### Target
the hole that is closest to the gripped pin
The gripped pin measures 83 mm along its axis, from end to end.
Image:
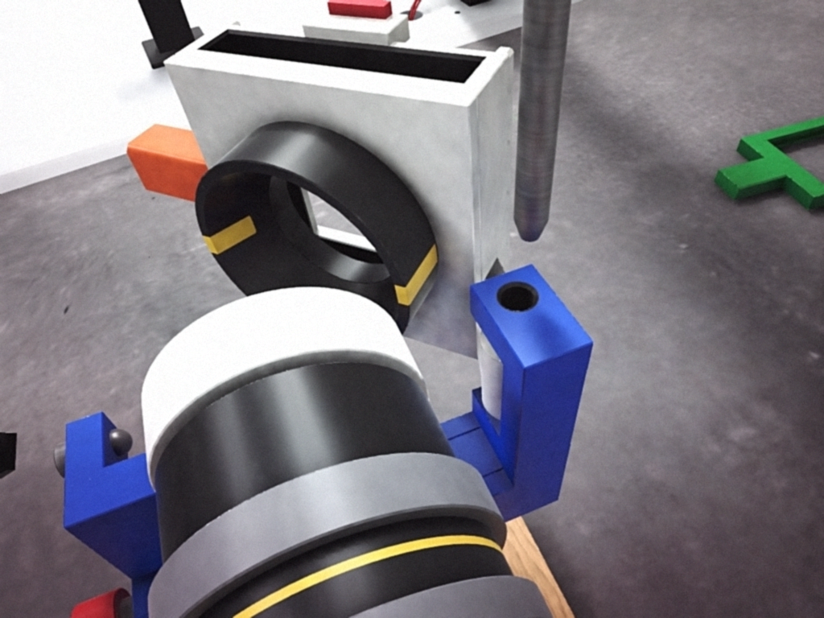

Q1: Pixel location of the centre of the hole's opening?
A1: (517, 296)

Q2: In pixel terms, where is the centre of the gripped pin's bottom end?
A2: (529, 236)

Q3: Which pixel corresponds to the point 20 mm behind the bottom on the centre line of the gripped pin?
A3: (535, 153)

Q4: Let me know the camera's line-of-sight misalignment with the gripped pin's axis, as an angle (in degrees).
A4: 48

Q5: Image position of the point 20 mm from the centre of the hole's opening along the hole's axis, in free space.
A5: (522, 227)

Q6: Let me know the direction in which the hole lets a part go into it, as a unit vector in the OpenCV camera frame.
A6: [0.09, 0.66, 0.75]

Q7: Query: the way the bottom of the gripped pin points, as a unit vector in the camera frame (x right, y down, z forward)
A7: [0.09, 0.66, 0.75]

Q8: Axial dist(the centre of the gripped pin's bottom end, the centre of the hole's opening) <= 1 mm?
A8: no

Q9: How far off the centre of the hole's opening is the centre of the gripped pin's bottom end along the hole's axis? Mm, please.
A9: 15 mm

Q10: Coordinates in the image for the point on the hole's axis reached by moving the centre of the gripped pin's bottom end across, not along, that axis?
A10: (520, 248)

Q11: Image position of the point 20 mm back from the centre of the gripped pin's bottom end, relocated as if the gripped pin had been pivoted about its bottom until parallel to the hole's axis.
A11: (536, 153)

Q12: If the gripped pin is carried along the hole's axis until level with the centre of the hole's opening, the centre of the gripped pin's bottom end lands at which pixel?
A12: (525, 284)

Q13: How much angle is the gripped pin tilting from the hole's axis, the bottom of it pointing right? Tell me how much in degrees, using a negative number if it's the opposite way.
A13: 0

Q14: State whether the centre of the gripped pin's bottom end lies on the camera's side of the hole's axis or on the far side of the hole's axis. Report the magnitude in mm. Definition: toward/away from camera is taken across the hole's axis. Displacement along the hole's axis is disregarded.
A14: 4 mm to the far side

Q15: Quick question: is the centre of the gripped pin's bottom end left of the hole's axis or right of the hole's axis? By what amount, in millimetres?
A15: 2 mm right
